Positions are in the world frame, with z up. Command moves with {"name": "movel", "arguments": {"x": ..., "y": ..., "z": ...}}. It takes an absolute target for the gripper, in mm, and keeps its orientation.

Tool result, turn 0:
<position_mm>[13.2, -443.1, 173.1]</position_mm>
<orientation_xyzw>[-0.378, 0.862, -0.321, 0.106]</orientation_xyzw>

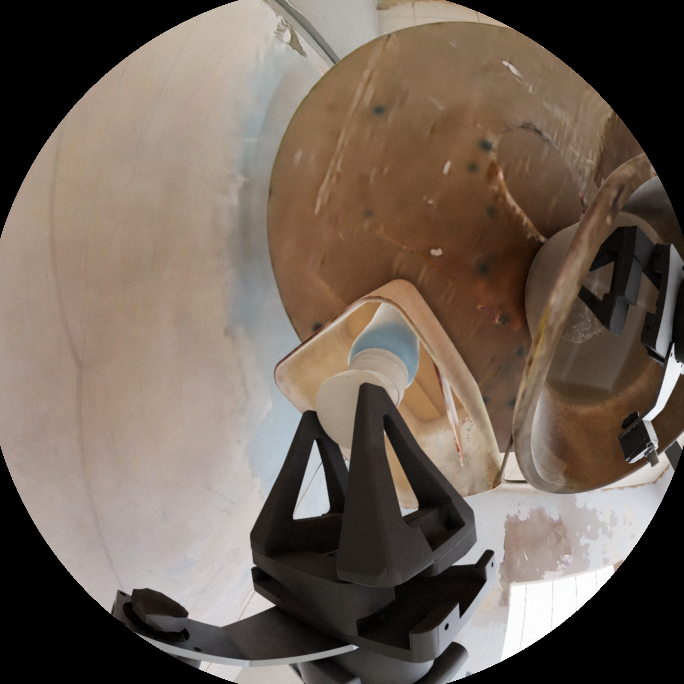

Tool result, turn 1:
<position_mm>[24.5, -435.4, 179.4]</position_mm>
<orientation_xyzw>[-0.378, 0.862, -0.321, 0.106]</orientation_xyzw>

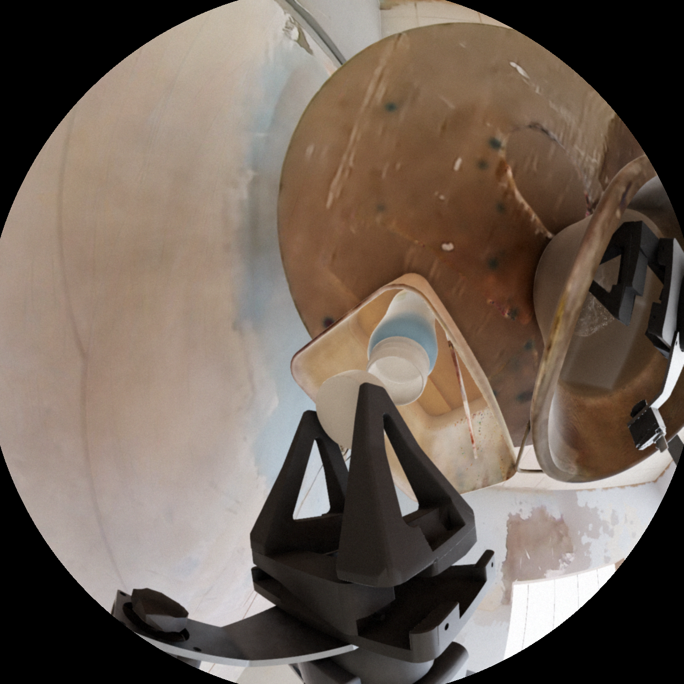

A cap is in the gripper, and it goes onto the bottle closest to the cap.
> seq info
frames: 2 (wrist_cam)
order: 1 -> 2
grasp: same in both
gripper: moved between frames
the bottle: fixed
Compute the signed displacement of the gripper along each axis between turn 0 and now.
[11.3, 7.7, 6.3]
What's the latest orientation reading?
[-0.378, 0.862, -0.321, 0.106]
